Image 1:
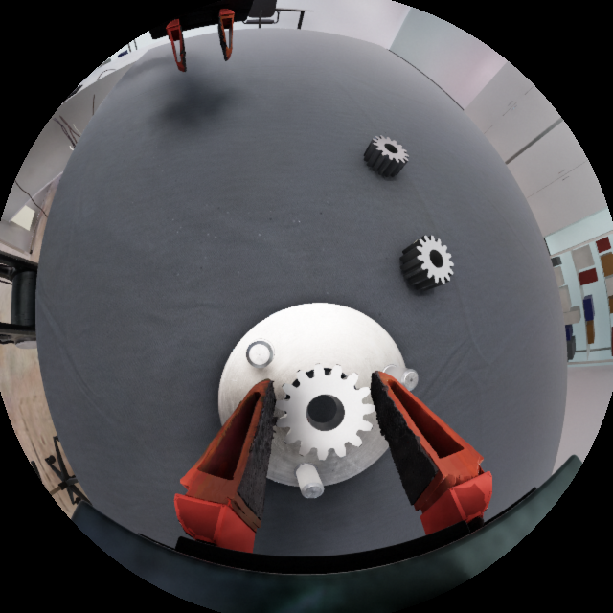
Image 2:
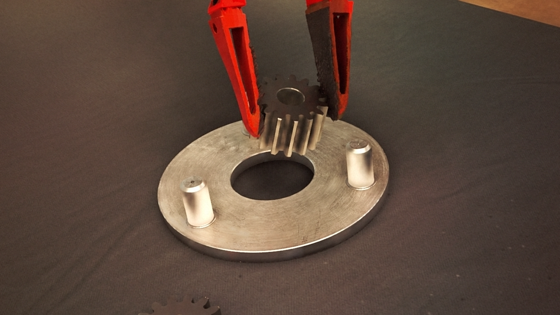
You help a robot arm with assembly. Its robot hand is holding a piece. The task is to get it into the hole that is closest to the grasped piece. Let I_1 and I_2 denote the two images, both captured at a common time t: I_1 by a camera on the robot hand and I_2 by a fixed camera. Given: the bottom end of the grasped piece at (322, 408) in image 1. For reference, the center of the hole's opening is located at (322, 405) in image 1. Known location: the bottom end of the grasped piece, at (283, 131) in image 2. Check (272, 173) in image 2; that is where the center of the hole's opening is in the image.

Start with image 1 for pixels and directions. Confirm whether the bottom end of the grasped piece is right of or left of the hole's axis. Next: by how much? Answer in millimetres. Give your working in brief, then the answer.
Leading end at (322, 408), hole at (322, 405)
Gap along the axis ≈ 30.2 mm
Pushed straight in, it lands at (311, 395)
Its miss has a component of 12.0 px left
Scale that way ≈ 1.49 px/mm
Offset = 12.0 / 1.49 = 8.1 mm
=> 8.1 mm left
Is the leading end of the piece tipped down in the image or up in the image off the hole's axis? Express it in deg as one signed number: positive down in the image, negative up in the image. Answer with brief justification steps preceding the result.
Leading end at (322, 408)
20 mm back along its center line: (324, 411)
If it were straight, that would be at (333, 421)
The difference has a component of 9.8 px up in the image
At about 2.09 px/mm, that's 9.8 / 2.09 = 4.7 mm
Its back end leans asin(4.7 / 20) = 14° that way, so its leading end points down in the image
=> 14
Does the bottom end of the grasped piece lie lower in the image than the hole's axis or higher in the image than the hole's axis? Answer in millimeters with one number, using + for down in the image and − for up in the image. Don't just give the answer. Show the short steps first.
Leading end at (322, 408), hole at (322, 405)
Gap along the axis ≈ 30.2 mm
Pushed straight in, it lands at (311, 395)
Its miss has a component of 10.1 px up in the image
Scale that way ≈ 1.43 px/mm
Offset = 10.1 / 1.43 = 7.1 mm
=> -7.1
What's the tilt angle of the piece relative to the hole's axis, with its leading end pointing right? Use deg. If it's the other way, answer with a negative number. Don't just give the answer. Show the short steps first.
Leading end at (322, 408)
20 mm back along its center line: (324, 411)
If it were straight, that would be at (333, 421)
The difference has a component of 8.3 px left
At about 2.23 px/mm, that's 8.3 / 2.23 = 3.7 mm
Its back end leans asin(3.7 / 20) = 11° that way, so its leading end points right
=> 11
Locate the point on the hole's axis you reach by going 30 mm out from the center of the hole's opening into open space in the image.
(336, 419)
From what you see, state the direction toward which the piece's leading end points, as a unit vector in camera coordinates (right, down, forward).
[0.02, 0.39, 0.92]
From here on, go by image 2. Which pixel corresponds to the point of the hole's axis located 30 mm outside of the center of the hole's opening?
(265, 131)
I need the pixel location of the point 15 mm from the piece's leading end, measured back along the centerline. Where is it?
(287, 111)
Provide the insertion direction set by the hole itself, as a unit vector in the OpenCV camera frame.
[0.12, 0.82, 0.56]
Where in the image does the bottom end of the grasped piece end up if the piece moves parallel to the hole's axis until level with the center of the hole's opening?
(289, 175)
